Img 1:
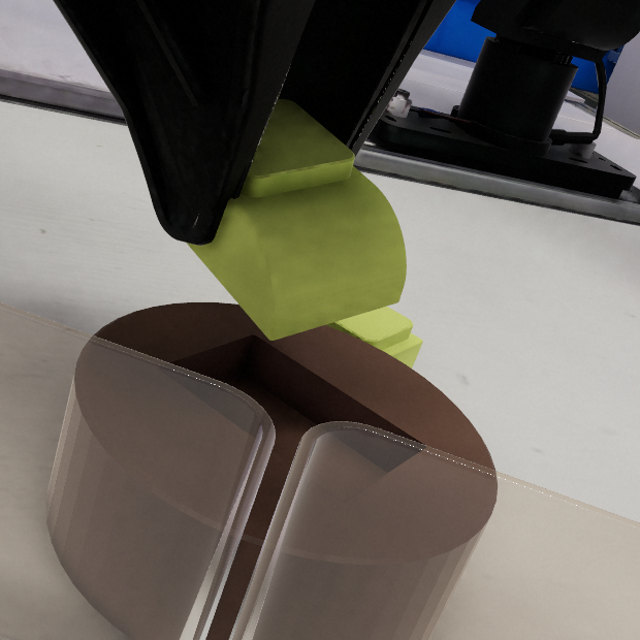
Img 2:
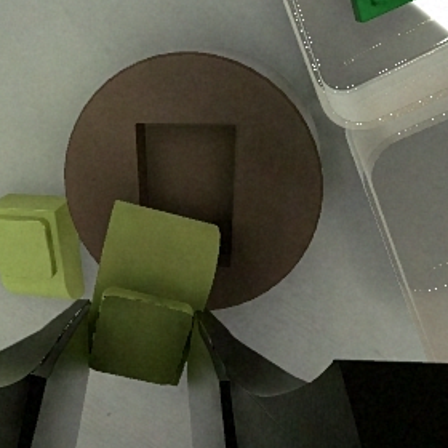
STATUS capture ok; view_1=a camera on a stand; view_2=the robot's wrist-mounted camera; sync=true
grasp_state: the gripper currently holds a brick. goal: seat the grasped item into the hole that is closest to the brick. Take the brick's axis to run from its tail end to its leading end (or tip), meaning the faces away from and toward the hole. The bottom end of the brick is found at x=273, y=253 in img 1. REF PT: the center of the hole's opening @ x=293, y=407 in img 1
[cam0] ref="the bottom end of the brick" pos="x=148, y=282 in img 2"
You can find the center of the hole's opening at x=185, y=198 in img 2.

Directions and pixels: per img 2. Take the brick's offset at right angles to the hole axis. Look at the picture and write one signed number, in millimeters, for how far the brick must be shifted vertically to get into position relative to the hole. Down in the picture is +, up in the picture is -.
-20.4 mm

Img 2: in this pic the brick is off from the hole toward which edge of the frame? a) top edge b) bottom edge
b

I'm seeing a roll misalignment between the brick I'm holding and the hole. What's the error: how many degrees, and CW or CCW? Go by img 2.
16° CW

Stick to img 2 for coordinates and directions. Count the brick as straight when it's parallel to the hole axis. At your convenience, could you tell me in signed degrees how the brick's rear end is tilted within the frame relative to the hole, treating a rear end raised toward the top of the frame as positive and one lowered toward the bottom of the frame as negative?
+3°

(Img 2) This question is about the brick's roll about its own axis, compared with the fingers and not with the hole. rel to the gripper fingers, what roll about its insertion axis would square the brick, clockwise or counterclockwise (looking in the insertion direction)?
counterclockwise

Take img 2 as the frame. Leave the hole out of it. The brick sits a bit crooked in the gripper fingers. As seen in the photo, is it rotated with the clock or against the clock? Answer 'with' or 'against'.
with

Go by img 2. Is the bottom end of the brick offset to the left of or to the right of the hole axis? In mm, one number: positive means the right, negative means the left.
-6.2

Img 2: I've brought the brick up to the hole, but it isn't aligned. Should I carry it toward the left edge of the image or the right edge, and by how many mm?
The right edge, 6.2 mm

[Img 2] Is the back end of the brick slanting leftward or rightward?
It slants rightward.

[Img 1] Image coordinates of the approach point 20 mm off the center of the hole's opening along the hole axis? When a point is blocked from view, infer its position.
x=322, y=324

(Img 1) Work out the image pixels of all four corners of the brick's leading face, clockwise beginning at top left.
x=153, y=206, x=275, y=182, x=400, y=303, x=270, y=342

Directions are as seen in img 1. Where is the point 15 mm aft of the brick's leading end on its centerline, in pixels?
x=285, y=193

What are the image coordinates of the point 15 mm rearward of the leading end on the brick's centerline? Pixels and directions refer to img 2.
x=147, y=304

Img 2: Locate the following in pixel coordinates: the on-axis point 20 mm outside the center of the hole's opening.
x=171, y=219

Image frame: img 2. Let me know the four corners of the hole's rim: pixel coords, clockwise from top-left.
x=135, y=122, x=236, y=124, x=230, y=267, x=142, y=260

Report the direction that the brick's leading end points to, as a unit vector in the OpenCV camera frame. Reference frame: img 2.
[0.01, -0.46, 0.89]

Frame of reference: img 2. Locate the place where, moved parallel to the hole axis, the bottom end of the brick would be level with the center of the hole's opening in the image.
x=167, y=251

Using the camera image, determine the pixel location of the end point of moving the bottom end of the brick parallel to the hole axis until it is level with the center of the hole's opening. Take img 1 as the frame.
x=242, y=352

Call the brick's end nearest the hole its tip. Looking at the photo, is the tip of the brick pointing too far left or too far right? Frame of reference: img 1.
It's pointing too far right.

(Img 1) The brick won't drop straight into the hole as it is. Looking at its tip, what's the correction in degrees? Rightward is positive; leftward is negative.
-5°
